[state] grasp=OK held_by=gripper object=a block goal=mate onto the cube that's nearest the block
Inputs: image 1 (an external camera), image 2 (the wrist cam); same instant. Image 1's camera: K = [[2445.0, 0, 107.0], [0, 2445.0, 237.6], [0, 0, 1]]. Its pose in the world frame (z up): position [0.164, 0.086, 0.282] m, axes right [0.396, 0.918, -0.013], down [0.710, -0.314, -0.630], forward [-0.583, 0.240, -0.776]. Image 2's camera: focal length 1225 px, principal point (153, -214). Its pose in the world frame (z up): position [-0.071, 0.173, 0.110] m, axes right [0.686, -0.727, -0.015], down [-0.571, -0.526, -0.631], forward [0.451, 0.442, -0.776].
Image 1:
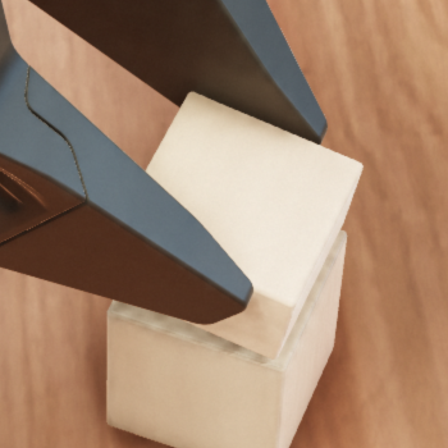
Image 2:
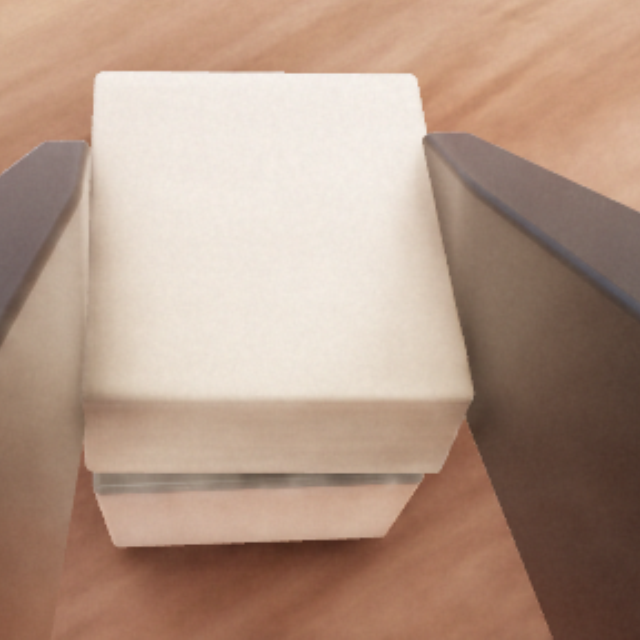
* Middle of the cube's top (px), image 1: (227, 269)
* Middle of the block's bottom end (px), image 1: (224, 253)
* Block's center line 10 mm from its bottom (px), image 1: (234, 215)
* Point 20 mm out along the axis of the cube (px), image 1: (230, 184)
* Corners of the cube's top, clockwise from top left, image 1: (172, 175), (349, 229), (285, 370), (102, 310)
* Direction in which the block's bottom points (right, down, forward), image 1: [-0.12, 0.57, 0.81]
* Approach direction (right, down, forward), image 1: [0.01, 0.63, 0.78]
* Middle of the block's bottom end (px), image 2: (254, 304)
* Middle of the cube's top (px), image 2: (248, 311)
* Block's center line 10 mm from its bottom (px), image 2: (261, 249)
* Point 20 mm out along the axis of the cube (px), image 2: (259, 236)
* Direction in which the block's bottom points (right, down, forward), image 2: [0.00, 0.74, 0.67]
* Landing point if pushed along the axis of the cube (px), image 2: (252, 317)
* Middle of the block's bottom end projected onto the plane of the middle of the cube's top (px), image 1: (223, 270)
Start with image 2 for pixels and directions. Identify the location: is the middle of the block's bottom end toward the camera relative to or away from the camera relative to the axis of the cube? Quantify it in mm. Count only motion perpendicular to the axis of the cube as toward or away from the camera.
0.4 mm toward
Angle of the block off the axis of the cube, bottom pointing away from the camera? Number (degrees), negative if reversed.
-9
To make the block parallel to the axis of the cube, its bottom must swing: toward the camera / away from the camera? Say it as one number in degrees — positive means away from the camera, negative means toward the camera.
9
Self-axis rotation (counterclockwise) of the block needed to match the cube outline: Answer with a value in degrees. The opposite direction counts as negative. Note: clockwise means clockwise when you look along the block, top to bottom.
1
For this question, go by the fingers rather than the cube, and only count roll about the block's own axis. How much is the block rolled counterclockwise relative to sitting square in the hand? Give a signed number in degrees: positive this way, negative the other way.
-2
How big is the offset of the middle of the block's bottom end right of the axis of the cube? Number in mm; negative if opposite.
0.4
